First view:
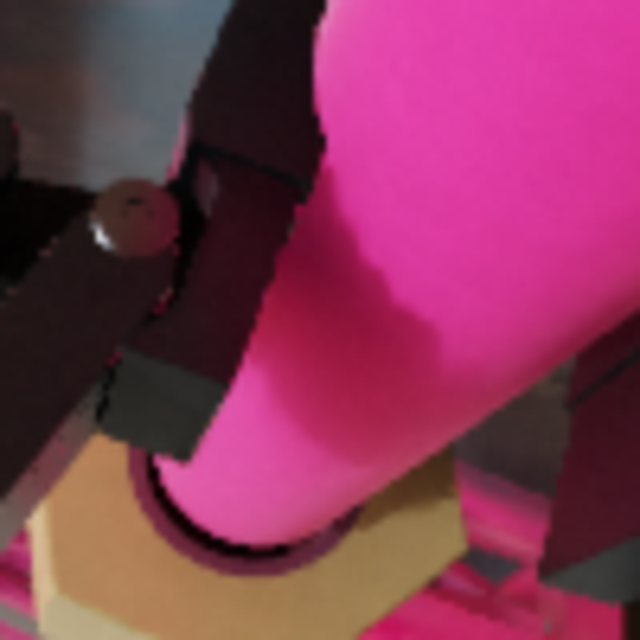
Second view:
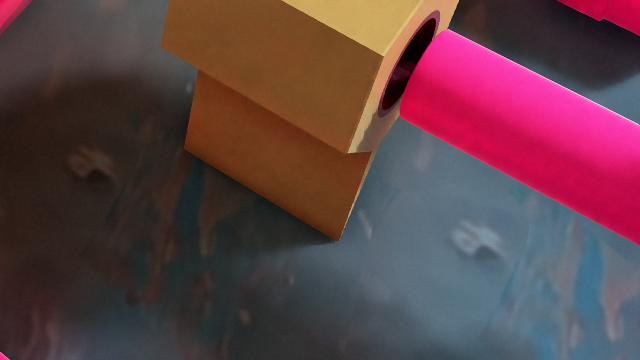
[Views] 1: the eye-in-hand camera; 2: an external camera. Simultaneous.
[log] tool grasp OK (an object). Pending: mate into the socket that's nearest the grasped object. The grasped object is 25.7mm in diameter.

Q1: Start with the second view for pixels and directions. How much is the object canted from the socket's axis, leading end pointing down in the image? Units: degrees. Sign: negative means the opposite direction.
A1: 1
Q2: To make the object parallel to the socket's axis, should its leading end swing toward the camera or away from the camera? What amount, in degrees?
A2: 2° toward
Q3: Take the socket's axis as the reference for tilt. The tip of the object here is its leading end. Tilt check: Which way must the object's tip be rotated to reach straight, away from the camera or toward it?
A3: The tip must be rotated 2° toward the camera.
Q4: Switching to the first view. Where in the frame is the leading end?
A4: (259, 441)
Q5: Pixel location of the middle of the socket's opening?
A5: (252, 454)
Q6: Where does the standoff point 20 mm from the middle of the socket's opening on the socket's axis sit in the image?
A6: (283, 415)
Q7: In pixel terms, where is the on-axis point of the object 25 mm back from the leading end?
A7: (297, 396)
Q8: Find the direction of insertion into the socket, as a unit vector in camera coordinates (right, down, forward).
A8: [-0.16, 0.43, 0.89]
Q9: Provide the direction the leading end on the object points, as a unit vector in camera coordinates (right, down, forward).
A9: [-0.14, 0.40, 0.91]
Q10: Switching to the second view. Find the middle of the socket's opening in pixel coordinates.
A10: (409, 64)
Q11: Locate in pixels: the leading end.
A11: (424, 73)
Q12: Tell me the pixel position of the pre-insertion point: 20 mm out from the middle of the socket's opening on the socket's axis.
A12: (476, 101)
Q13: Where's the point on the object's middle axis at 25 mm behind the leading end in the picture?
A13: (510, 118)
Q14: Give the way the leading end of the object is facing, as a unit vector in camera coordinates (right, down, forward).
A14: [-0.84, -0.48, 0.26]
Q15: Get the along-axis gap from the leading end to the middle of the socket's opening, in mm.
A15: 4.5
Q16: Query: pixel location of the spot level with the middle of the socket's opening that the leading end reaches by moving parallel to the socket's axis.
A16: (409, 65)
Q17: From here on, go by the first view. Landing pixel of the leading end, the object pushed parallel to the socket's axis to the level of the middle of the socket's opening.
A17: (253, 449)
